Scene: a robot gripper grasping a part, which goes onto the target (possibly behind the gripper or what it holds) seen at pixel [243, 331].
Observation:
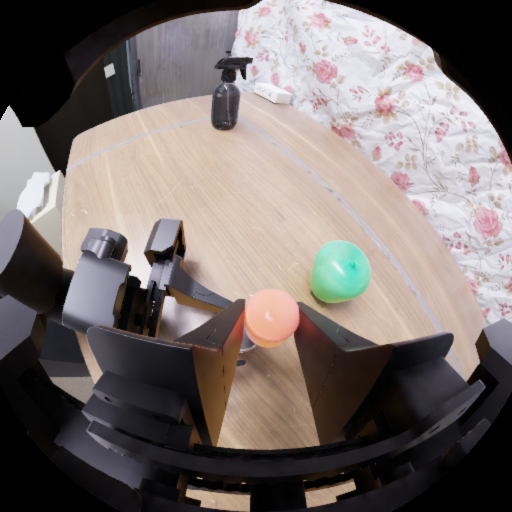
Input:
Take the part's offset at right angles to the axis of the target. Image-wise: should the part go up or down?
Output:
Down
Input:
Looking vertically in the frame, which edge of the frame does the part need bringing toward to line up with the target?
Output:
The bottom edge
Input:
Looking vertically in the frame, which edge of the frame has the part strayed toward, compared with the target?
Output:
The top edge
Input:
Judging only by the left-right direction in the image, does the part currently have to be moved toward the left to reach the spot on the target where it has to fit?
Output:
Yes
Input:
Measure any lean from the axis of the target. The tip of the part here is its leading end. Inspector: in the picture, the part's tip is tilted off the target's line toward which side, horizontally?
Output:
Right
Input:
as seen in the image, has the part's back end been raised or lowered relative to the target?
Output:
it's been raised.
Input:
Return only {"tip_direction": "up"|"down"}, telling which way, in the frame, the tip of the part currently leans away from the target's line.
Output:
{"tip_direction": "down"}
